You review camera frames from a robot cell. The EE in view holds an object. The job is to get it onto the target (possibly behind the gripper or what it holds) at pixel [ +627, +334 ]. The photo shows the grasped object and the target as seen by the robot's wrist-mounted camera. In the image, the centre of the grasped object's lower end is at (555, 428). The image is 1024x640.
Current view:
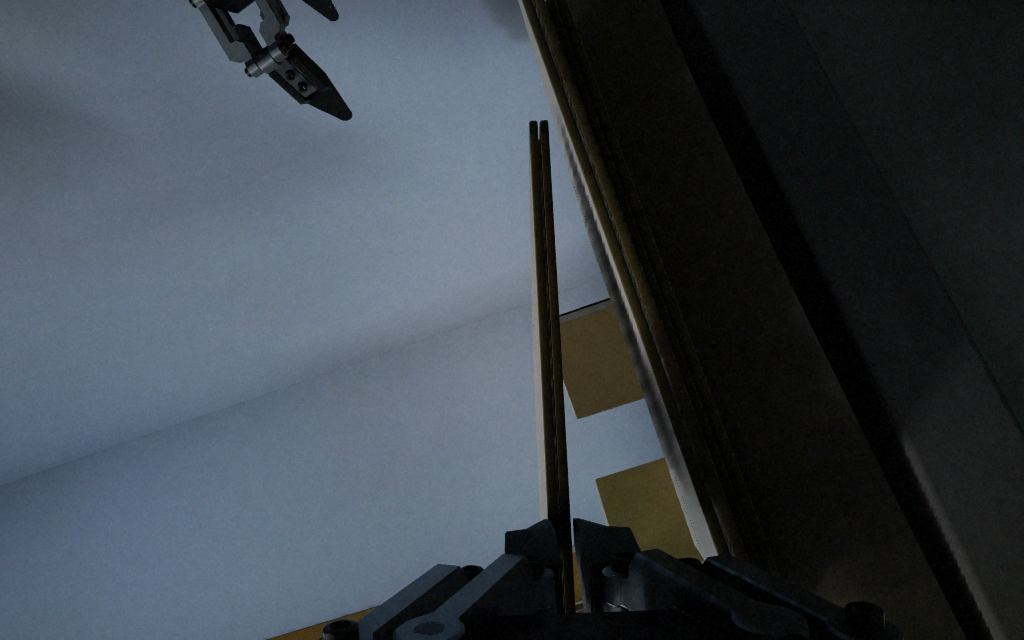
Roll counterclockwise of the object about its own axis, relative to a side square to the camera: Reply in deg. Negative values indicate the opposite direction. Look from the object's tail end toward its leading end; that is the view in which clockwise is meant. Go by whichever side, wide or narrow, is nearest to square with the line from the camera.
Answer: 8.4
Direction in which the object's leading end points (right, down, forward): [1.00, -0.04, -0.01]
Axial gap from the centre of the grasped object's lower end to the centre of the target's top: 43.0 mm
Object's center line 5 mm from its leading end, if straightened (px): (544, 432)
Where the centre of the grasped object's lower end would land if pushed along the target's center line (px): (649, 398)
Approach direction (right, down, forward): [0.94, -0.32, -0.12]
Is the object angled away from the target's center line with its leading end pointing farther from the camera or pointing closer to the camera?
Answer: Farther
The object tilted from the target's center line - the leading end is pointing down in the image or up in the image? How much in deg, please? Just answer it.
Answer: Down, 15.9 degrees
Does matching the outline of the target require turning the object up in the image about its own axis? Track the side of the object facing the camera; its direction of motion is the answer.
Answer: No
